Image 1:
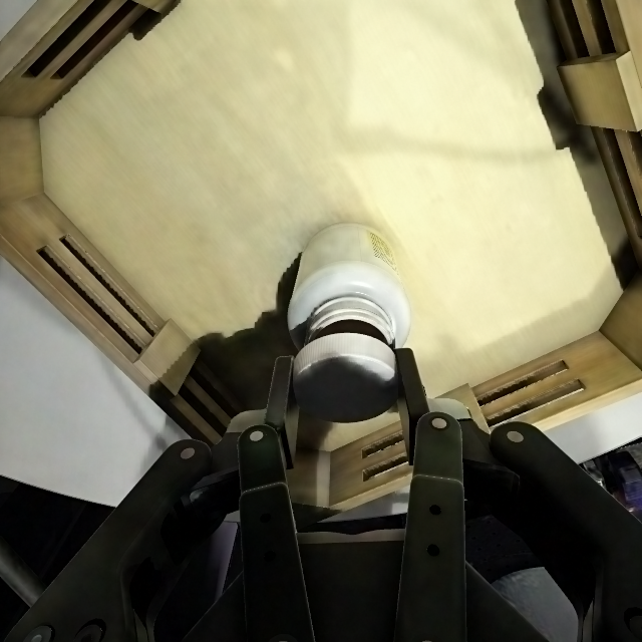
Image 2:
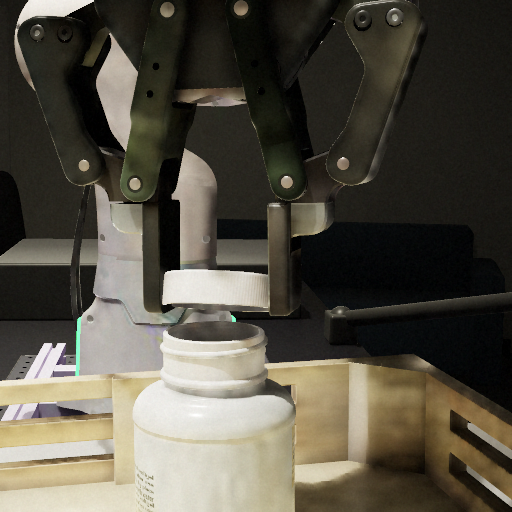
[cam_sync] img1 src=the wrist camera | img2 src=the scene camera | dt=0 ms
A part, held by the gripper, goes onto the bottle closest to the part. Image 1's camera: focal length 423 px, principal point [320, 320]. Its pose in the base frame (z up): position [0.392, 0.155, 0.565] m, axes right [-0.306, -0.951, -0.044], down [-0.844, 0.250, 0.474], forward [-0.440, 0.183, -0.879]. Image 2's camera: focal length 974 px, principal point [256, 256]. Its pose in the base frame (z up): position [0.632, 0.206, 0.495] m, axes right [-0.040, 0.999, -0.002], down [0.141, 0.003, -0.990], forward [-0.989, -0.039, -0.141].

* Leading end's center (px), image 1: [345, 369]
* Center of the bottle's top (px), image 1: [350, 354]
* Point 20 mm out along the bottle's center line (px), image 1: [350, 384]
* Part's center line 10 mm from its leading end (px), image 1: [346, 390]
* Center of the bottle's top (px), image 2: [213, 331]
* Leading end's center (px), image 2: [221, 307]
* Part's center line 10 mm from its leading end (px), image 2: [222, 278]
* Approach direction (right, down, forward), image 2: [0.00, 0.99, 0.14]
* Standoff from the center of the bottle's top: 8.1 mm
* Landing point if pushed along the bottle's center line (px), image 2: [221, 330]
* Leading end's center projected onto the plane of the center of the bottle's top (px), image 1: [345, 358]
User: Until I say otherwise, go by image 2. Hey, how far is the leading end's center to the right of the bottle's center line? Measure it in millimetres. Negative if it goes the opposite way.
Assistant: 2.5
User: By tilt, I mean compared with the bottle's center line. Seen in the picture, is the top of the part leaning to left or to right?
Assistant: right
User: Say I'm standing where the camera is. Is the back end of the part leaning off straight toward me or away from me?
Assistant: Away
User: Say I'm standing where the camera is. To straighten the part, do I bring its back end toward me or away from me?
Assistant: Toward
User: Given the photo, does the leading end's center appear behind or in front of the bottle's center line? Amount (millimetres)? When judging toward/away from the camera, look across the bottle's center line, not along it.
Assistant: Behind, 1.1 mm
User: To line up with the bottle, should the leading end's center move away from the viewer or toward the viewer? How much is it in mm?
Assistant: Toward, 1.1 mm
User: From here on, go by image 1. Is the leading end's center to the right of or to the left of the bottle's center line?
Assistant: Left
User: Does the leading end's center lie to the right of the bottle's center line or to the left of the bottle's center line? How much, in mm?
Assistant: Left, 2.0 mm
